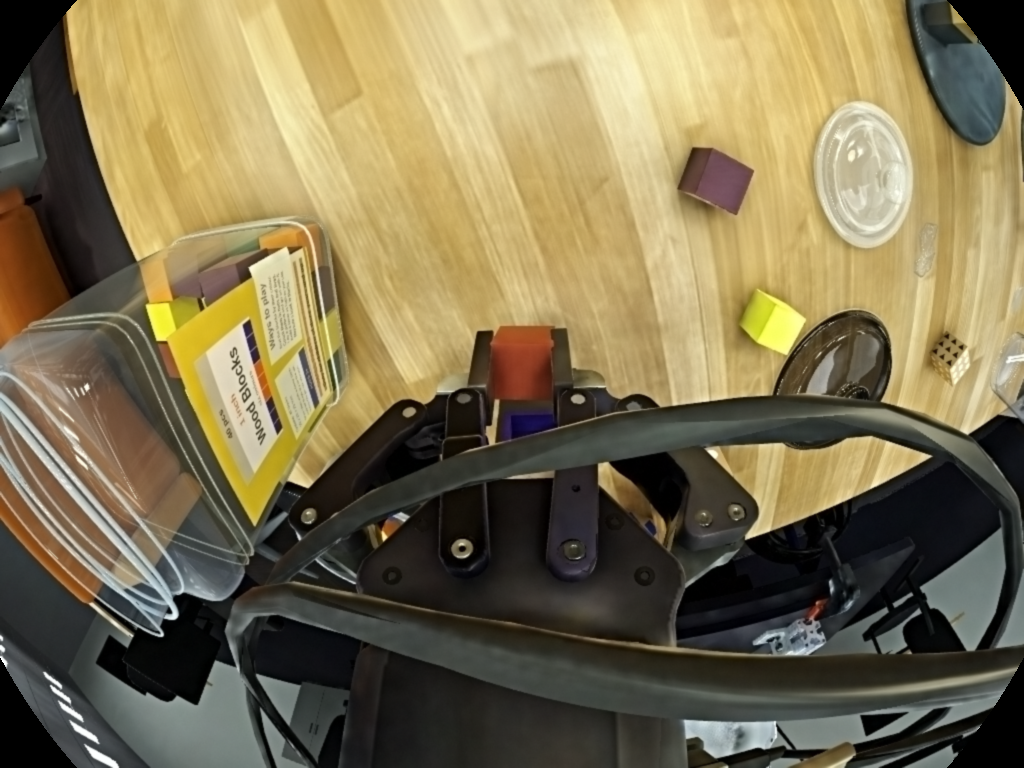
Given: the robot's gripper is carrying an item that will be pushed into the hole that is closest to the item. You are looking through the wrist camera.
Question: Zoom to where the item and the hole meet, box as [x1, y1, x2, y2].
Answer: [420, 280, 600, 460]
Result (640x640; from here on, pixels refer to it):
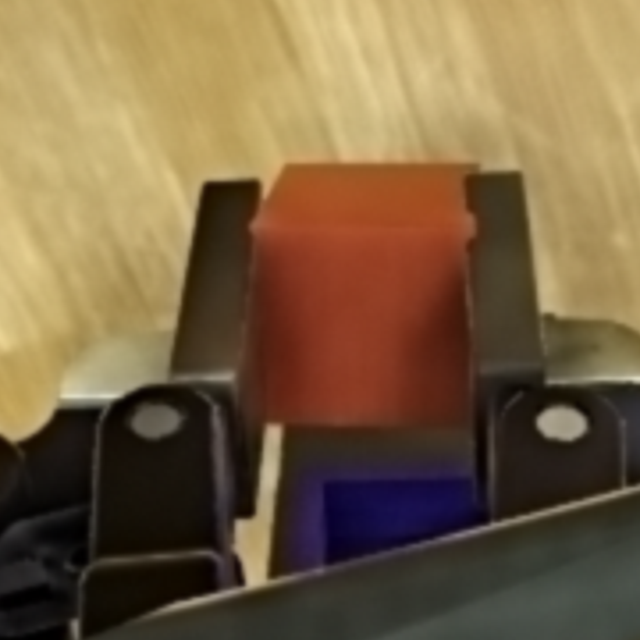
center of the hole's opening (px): [428, 545]
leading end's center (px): [378, 382]
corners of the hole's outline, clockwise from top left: [322, 481], [529, 475], [548, 616], [313, 622]
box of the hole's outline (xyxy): [313, 475, 548, 622]
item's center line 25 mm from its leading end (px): [371, 192]
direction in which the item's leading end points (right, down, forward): [0.04, 0.91, 0.41]
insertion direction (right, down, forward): [0.06, 0.84, 0.54]
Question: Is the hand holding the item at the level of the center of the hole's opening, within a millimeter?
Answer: no
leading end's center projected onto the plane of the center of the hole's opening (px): [384, 542]
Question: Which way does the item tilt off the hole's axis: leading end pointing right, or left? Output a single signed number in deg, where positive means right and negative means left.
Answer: -0.4
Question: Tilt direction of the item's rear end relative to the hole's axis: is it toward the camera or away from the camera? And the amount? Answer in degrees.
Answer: away, 8.0°
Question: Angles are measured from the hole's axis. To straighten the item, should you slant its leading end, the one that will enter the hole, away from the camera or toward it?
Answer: away
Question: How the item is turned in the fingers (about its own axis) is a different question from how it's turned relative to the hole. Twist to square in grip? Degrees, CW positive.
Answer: -5.1°
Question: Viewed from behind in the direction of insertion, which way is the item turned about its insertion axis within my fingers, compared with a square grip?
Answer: Clockwise
